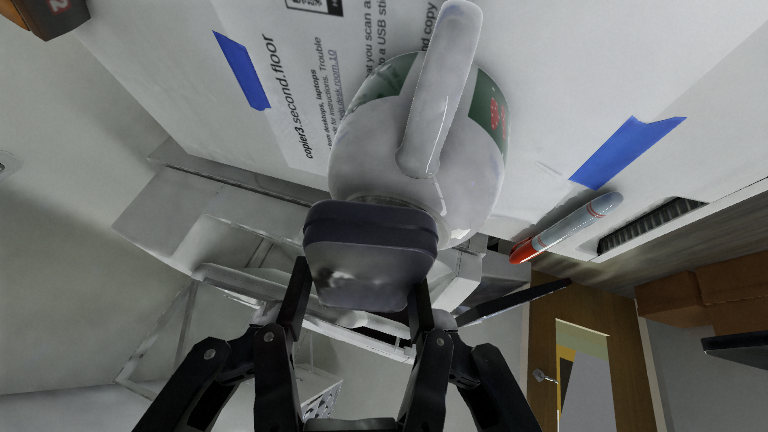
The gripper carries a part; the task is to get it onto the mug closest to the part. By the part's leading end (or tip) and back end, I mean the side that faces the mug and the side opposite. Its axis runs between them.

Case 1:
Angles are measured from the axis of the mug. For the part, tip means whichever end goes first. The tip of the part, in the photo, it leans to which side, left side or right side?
left
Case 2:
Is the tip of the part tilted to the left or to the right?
The tip is tilted to the left.
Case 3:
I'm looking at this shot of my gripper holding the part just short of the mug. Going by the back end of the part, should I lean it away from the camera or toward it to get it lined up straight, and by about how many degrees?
Away from the camera, 9°
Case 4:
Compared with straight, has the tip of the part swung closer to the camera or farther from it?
farther
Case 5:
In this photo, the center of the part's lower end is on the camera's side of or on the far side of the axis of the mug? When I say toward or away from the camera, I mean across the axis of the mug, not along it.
Far side
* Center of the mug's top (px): [393, 228]
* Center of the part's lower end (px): [368, 253]
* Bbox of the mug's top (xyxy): [343, 194, 449, 253]
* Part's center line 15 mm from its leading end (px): [367, 277]
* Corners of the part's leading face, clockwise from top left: [306, 194], [444, 207], [402, 285], [323, 280]
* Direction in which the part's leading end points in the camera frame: [0.02, -0.81, 0.59]
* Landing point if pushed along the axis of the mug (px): [378, 226]
